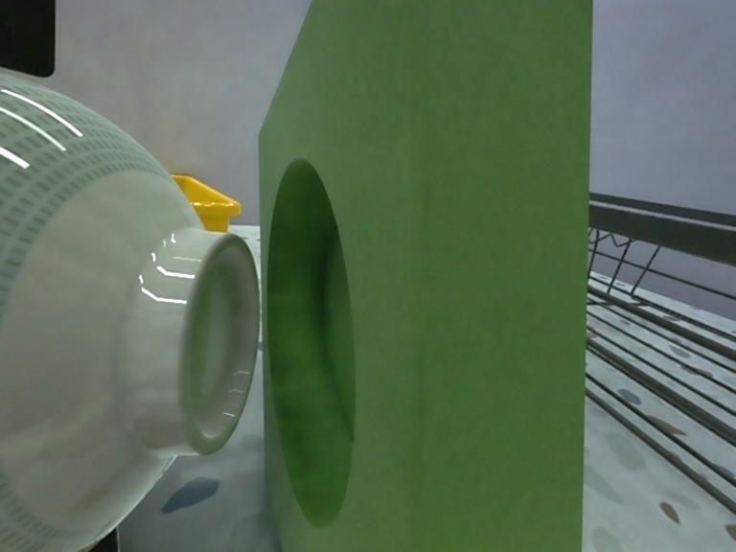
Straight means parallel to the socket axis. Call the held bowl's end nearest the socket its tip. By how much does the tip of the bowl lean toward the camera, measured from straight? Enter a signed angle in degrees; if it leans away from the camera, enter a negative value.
21°
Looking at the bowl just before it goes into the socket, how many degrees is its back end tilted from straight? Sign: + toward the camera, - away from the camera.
-21°
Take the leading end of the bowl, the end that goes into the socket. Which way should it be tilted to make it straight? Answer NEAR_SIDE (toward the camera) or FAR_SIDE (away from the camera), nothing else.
FAR_SIDE
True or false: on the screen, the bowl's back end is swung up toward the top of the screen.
True
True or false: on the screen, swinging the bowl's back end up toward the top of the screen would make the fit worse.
True
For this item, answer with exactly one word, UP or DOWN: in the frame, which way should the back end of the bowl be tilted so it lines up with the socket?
DOWN
